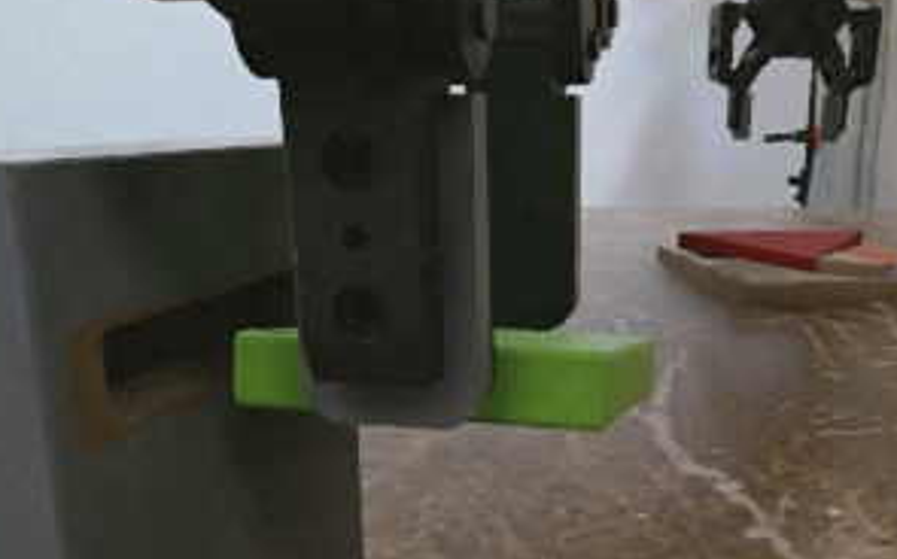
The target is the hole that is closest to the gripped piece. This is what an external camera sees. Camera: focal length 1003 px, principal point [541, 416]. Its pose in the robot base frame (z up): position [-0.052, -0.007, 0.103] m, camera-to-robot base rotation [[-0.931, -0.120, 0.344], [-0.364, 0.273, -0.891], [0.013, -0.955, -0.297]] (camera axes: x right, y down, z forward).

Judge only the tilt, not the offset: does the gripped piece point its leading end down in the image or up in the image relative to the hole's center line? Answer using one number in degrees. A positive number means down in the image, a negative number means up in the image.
1
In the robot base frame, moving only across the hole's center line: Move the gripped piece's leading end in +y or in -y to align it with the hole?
+y
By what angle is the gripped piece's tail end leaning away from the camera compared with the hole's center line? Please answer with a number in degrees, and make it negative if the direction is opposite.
0
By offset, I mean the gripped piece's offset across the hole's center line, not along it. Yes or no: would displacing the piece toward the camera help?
Yes
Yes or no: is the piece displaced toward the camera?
No
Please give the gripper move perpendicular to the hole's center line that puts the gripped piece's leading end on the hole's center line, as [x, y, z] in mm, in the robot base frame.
[-1.7, 12.5, 5.7]
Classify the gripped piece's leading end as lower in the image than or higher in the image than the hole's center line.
Lower
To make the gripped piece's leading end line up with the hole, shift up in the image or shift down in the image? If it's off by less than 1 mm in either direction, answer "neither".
Up
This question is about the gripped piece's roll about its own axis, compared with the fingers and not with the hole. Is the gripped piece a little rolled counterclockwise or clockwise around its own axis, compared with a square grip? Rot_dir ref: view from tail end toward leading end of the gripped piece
Clockwise
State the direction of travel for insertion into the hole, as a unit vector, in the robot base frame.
[0.99, 0.13, 0.00]
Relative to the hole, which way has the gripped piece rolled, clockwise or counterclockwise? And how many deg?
10° clockwise
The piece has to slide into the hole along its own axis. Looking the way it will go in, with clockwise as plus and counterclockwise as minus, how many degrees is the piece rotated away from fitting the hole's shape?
+10°
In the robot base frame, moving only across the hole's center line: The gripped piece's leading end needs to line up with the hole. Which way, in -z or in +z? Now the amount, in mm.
5.7 mm +z
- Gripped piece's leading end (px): [314, 357]
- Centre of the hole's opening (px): [222, 335]
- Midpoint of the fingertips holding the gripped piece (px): [465, 330]
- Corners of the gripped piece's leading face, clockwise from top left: [231, 330], [376, 321], [375, 377], [230, 406]
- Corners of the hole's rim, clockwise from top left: [100, 330], [303, 265], [307, 338], [112, 431]
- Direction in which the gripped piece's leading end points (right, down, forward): [-0.97, -0.07, 0.22]
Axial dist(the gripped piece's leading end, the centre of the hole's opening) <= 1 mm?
No
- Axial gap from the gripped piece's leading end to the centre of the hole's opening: 7.4 mm
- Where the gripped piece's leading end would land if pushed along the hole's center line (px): [269, 354]
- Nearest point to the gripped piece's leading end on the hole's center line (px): [271, 338]
